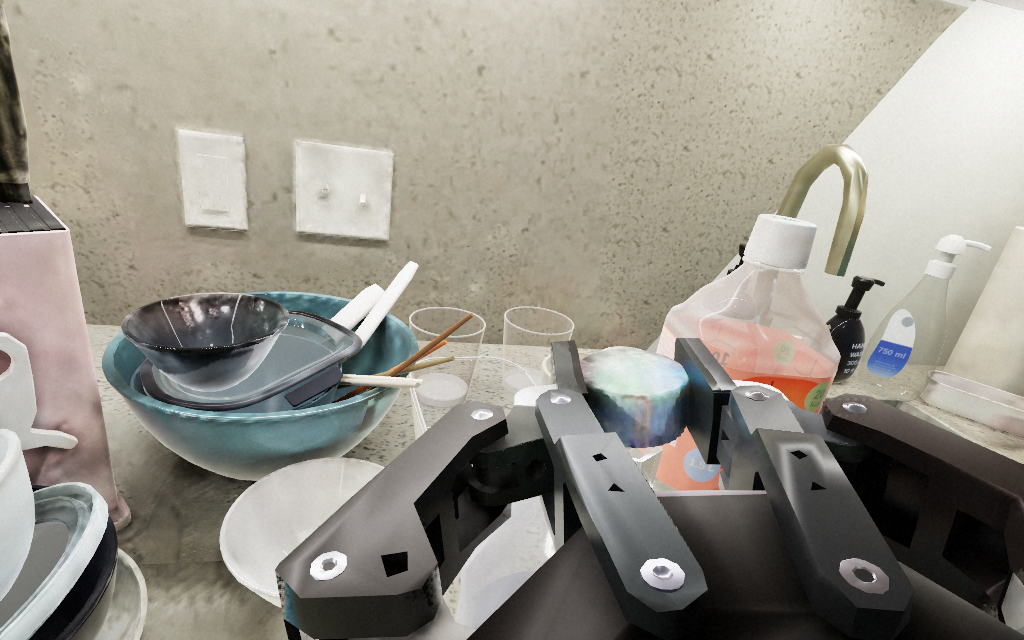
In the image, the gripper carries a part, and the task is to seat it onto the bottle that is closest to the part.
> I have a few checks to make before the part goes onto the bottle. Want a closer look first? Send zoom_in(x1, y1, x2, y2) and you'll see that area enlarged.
zoom_in(560, 340, 740, 520)
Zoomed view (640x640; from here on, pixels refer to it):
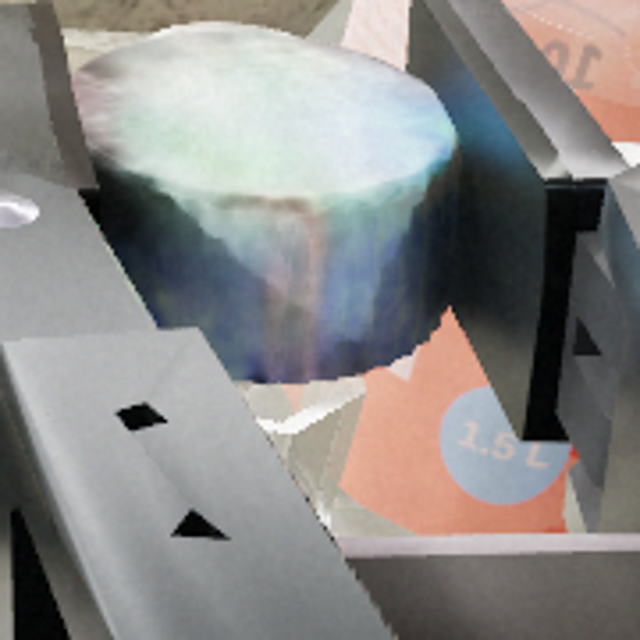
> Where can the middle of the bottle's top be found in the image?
[203, 330]
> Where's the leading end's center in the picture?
[242, 275]
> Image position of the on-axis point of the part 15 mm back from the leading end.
[252, 117]
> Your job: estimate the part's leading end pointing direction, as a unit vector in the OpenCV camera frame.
[0.02, 0.94, 0.35]
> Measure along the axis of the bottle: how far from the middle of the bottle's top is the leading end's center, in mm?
5 mm
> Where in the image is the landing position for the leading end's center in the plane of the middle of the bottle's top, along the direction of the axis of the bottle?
[229, 327]
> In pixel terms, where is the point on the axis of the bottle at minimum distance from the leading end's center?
[216, 278]
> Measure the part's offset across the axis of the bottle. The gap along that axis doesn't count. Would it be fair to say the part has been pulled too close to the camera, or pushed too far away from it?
pushed
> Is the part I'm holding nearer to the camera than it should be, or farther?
It's farther than it should be.
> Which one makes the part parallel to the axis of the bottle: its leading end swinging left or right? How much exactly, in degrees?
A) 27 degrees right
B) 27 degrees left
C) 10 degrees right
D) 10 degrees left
D
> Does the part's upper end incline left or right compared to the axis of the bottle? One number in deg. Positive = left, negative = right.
10
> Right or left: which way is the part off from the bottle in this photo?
It's off to the right.
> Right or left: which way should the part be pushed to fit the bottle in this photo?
It should be pushed to the left.
